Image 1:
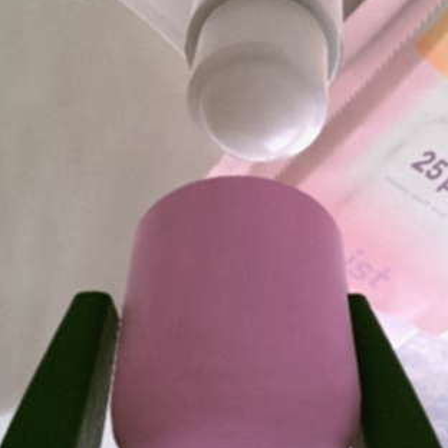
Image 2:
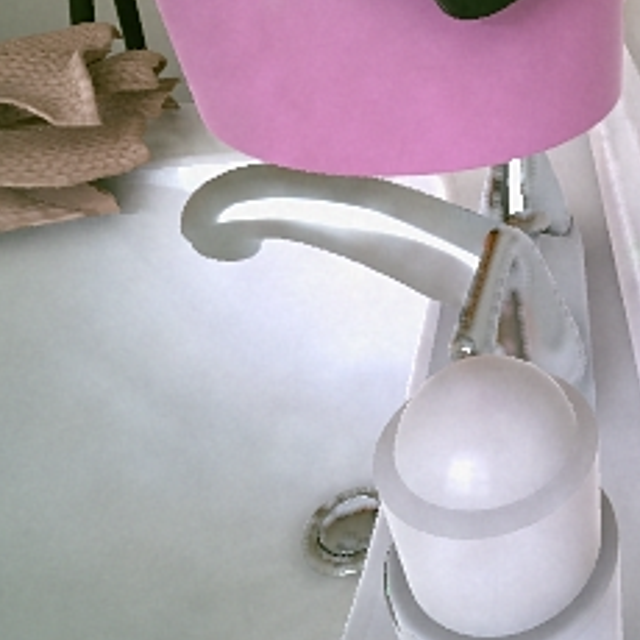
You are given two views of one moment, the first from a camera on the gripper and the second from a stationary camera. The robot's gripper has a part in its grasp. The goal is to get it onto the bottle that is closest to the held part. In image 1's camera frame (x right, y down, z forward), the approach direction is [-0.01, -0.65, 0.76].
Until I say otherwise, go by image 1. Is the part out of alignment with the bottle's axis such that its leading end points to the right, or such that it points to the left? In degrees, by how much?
Left, 4 deg
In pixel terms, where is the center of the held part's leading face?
(238, 257)
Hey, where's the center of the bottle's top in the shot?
(254, 134)
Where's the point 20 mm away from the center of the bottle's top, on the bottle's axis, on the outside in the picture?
(247, 193)
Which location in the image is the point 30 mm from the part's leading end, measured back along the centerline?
(237, 397)
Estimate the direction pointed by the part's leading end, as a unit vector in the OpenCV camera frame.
[-0.07, -0.67, 0.74]
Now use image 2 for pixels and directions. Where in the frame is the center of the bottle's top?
(479, 379)
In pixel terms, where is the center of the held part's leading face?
(426, 82)
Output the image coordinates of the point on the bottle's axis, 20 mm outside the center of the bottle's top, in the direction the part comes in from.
(457, 246)
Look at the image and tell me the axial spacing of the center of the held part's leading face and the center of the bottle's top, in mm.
38.0 mm
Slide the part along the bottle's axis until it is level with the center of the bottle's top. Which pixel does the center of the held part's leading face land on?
(476, 379)
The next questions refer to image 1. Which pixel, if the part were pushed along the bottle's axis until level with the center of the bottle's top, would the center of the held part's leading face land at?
(252, 134)
